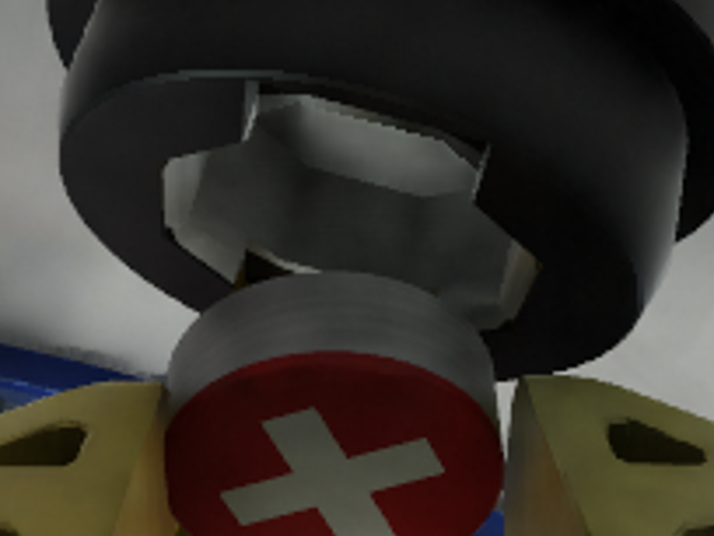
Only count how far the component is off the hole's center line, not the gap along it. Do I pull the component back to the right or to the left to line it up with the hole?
left

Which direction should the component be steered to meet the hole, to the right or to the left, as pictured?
It should be steered to the left.

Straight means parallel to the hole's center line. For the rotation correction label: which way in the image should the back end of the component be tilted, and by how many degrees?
Left, 12°

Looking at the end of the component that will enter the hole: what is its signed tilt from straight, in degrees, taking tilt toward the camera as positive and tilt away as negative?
-21°

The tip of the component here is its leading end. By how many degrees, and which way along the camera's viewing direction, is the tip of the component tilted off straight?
21° away from the camera

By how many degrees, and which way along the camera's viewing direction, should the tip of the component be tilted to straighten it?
21° toward the camera

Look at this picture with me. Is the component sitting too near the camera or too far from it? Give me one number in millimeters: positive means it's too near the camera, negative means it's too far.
-5 mm

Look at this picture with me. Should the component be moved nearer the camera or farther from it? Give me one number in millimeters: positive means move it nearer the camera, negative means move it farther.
+5 mm

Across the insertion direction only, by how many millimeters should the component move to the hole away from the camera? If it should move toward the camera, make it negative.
-5 mm
